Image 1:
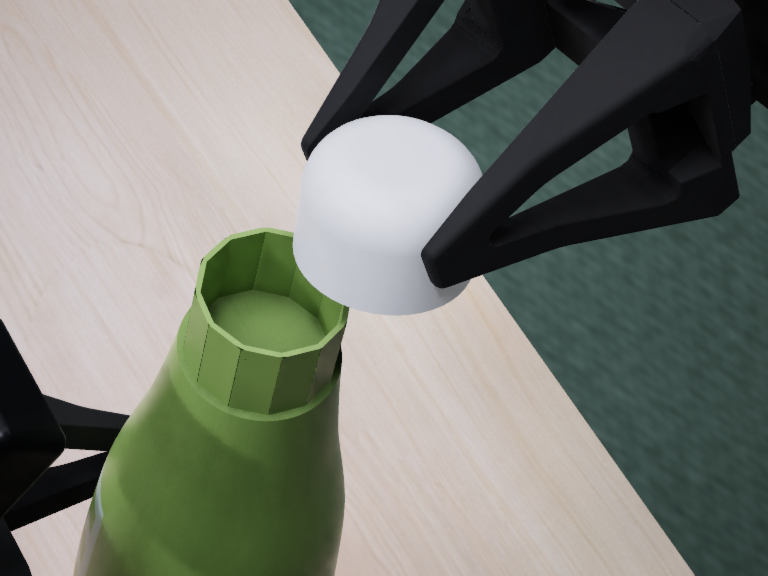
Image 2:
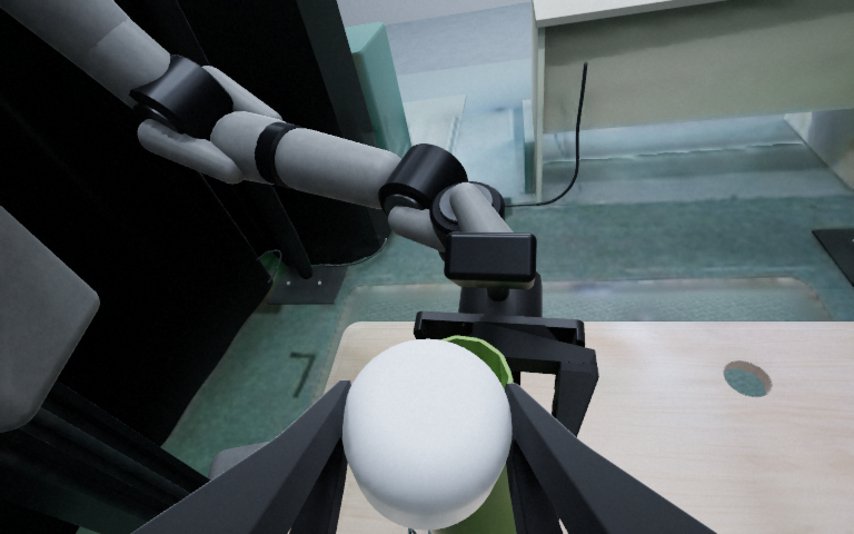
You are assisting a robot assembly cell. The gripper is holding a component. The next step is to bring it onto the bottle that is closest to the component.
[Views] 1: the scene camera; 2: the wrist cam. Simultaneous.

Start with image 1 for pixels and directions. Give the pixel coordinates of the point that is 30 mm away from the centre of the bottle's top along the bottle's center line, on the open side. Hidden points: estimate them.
[293, 214]

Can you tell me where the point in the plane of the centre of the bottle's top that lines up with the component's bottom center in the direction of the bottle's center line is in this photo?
[377, 274]

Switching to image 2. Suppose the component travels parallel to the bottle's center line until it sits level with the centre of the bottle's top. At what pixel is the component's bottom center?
[431, 454]

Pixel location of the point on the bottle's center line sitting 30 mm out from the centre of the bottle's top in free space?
[444, 328]

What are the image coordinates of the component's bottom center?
[426, 443]

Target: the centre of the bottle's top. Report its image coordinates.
[457, 380]

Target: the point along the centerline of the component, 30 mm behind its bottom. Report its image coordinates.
[429, 402]

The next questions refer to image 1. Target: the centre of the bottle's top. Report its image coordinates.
[274, 290]

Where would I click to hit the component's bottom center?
[383, 253]

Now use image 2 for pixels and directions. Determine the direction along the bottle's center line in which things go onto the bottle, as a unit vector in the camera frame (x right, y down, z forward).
[0.17, 0.70, 0.70]

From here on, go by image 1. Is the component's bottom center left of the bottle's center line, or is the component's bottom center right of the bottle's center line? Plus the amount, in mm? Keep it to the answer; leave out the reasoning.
Right, 22.6 mm

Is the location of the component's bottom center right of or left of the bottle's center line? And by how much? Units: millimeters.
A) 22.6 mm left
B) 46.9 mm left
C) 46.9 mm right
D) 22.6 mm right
D

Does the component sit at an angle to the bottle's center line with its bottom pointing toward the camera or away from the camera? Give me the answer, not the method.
Toward

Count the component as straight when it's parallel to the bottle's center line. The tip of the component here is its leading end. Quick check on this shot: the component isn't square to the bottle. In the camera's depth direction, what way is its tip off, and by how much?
Toward the camera, 11.1°

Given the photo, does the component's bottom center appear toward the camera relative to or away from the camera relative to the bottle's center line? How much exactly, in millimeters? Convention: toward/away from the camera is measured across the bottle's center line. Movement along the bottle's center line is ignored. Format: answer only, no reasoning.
Away, 12.9 mm

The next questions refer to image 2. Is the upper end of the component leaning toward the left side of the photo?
No

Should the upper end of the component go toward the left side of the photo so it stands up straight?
Yes

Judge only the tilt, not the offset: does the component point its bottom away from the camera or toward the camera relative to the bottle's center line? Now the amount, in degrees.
Away, 7.9 degrees

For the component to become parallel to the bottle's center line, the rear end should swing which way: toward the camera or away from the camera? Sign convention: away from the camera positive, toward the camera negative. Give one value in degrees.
7.9

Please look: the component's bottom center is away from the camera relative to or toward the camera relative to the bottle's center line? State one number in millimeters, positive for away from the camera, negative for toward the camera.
-21.1

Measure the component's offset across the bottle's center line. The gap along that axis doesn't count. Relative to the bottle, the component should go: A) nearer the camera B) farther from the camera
B
